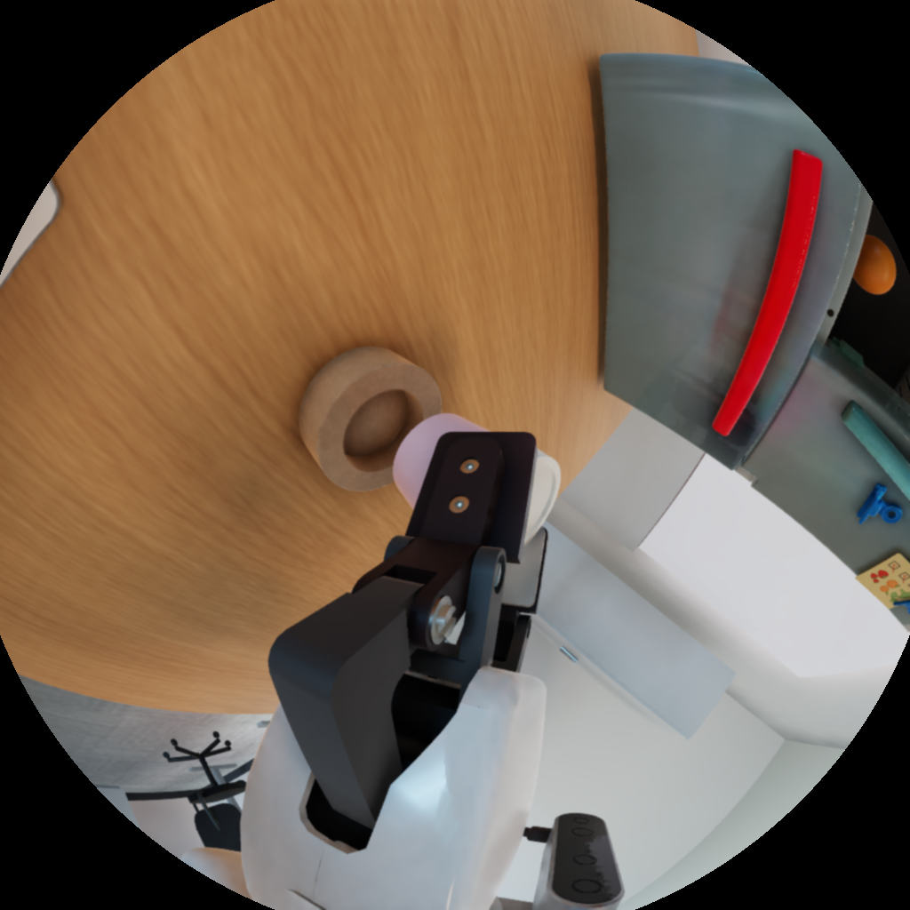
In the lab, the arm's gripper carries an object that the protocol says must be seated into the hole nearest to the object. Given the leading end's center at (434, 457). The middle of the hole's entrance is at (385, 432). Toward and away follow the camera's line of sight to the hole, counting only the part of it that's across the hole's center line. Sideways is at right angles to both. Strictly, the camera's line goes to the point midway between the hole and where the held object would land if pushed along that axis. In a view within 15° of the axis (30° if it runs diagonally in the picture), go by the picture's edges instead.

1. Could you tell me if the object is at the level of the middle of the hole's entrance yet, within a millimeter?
No
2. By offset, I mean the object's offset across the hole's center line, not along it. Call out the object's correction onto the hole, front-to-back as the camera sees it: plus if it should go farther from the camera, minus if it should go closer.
-2.1 mm
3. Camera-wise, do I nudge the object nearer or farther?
nearer
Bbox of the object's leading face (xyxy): [392, 413, 472, 497]
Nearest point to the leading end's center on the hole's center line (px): (422, 467)
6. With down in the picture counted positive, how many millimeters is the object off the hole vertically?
-6.9 mm
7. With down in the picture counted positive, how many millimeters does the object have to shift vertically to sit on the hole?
6.9 mm
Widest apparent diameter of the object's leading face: 96 px
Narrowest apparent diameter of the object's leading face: 64 px
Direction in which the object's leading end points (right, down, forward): [-0.61, -0.48, 0.63]
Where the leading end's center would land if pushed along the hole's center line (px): (396, 424)
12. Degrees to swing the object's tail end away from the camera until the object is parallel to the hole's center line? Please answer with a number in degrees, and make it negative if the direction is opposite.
+6
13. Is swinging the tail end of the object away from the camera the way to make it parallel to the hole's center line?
Yes
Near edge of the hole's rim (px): (357, 408)
